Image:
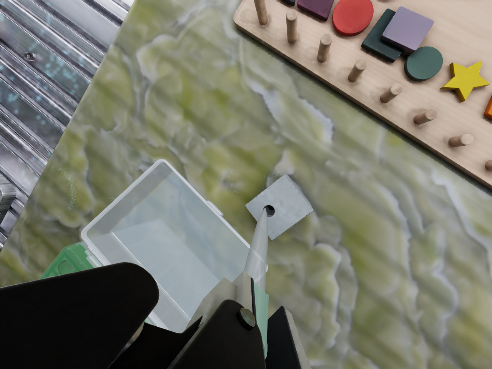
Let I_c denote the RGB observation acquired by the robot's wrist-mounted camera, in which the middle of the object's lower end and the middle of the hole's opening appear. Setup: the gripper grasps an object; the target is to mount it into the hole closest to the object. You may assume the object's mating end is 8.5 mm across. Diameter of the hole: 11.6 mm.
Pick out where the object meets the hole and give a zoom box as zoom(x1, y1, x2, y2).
zoom(220, 180, 320, 280)
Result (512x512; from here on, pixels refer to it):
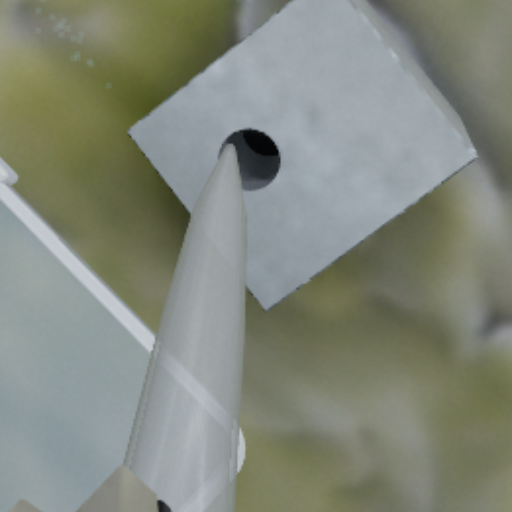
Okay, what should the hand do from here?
Swing the object's rear end 5° left and 7° toward the top of the picture, pivoting on its leading end. Shift the object 2.9 mm right and 2.8 mm toward the bottom of the picture. Then slide it straight in.
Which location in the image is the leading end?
[230, 149]
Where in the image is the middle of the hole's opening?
[249, 159]
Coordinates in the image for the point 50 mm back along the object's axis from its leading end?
[214, 250]
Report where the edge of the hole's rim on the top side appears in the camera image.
[249, 128]
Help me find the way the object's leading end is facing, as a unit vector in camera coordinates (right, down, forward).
[0.12, -0.19, 0.97]
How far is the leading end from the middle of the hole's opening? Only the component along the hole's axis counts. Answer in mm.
Can't tell exactly from nearly end-on: about 0 to 22 mm. A side view would settle it.
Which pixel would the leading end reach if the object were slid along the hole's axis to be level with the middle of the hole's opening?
[233, 144]
